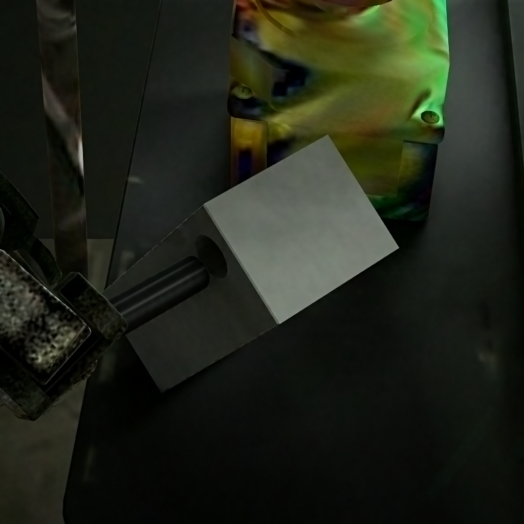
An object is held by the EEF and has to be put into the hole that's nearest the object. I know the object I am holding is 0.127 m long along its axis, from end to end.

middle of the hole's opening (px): [211, 256]
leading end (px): [200, 269]
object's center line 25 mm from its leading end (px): [132, 308]
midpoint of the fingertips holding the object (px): [43, 357]
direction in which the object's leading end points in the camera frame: [0.74, -0.43, 0.52]
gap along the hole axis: 3.9 mm
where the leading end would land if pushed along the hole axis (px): [210, 263]
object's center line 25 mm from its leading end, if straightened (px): [131, 310]
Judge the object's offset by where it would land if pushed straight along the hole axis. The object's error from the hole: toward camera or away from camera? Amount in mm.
Away from camera, 2.5 mm.
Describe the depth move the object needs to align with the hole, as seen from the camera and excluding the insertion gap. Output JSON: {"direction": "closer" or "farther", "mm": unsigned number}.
{"direction": "closer", "mm": 2.5}
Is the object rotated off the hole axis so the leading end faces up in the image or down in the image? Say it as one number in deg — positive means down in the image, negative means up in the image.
1
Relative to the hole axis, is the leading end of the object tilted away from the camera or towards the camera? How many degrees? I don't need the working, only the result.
away, 2 deg
